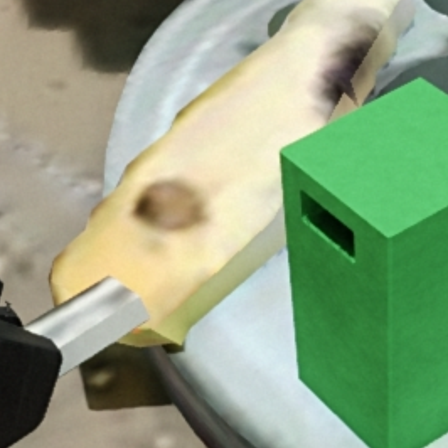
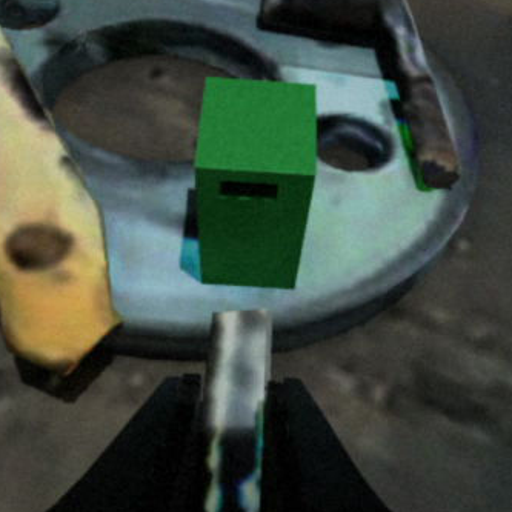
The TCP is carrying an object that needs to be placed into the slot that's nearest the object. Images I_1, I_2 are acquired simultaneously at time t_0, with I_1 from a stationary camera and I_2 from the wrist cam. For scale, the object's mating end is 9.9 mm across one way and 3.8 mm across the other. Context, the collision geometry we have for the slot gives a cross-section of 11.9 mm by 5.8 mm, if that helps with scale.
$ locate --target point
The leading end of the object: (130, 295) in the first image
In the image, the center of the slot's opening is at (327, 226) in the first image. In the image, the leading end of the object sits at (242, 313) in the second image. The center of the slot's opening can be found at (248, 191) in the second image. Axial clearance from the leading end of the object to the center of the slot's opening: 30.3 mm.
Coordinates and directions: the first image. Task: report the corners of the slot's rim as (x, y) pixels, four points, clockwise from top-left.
(299, 187), (354, 232), (355, 264), (302, 220)
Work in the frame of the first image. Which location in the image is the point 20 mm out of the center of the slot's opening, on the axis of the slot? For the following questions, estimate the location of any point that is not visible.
(203, 292)
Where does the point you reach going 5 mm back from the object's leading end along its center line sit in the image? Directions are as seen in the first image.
(96, 317)
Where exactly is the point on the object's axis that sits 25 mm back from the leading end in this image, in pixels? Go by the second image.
(230, 472)
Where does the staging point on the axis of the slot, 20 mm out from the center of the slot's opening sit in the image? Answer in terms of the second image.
(241, 278)
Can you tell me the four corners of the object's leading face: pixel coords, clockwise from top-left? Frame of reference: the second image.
(211, 311), (266, 308), (272, 316), (219, 319)
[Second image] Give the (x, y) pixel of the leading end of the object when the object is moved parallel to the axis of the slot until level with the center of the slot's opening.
(252, 171)
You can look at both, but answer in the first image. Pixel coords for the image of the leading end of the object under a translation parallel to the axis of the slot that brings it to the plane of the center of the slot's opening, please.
(328, 191)
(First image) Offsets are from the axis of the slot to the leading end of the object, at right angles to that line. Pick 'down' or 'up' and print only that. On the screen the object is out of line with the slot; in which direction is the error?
up
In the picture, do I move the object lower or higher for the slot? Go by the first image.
Move it lower in the picture.
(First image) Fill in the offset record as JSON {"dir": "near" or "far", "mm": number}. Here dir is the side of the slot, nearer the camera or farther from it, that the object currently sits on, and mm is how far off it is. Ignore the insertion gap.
{"dir": "near", "mm": 5.0}
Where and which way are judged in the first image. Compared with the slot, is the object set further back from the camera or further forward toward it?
Further forward
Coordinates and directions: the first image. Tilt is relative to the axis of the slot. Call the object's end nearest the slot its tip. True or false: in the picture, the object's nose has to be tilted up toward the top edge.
False
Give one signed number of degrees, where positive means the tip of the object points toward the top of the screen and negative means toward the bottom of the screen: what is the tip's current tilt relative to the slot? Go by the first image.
3.9
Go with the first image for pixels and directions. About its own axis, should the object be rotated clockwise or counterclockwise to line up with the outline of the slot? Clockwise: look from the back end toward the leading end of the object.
Clockwise
